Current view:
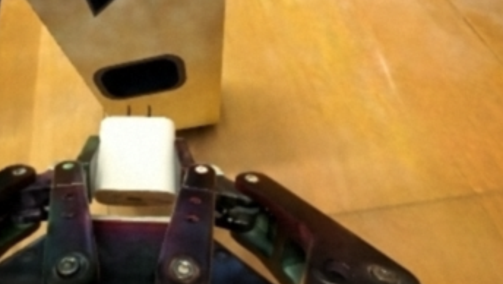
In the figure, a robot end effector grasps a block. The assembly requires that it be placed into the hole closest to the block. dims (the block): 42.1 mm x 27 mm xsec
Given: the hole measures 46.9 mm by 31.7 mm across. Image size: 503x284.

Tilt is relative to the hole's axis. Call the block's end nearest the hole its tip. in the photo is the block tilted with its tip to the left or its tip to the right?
right
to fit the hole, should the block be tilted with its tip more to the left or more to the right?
left
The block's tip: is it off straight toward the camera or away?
Away, by 6°.
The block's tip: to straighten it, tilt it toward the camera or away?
Toward, by 6°.
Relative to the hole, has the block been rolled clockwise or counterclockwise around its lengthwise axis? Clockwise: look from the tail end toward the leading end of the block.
Clockwise
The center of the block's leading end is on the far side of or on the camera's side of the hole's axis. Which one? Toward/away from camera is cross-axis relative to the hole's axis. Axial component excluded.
Far side
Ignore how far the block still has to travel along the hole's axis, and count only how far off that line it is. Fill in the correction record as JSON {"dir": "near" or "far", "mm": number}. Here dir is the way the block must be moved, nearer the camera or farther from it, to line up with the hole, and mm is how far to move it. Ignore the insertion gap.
{"dir": "near", "mm": 6.1}
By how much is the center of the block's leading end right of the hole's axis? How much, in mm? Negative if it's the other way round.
-2.3
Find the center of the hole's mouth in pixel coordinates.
(140, 79)
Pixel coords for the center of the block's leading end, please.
(139, 107)
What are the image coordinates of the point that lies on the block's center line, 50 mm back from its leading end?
(135, 184)
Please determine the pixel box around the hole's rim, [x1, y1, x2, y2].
[100, 59, 178, 96]
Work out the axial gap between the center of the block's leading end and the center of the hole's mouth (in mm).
15.9 mm
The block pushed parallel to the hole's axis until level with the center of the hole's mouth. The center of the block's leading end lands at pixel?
(137, 85)
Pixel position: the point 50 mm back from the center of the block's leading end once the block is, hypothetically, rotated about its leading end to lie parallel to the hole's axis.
(146, 187)
